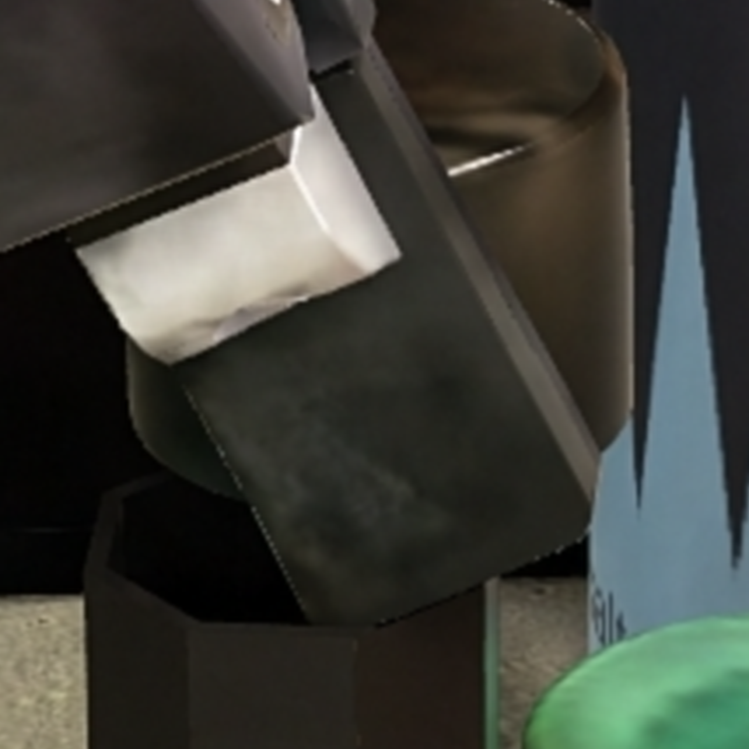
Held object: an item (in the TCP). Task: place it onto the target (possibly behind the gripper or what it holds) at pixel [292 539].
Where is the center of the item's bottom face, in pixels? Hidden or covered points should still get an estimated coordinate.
(381, 403)

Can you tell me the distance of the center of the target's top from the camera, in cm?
63.7 cm

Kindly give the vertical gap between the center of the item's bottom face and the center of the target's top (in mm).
4.5 mm

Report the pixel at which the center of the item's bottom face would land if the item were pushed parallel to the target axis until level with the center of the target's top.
(382, 462)

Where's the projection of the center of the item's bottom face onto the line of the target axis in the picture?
(291, 479)

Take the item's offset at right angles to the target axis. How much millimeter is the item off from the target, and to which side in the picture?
6.1 mm to the right

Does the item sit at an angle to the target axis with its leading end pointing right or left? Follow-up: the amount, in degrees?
right, 1°

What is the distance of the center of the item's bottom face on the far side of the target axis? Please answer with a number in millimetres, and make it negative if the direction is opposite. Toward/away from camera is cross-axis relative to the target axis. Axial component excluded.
10.8

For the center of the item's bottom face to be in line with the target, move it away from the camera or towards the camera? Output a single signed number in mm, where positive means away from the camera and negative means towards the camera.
-10.8
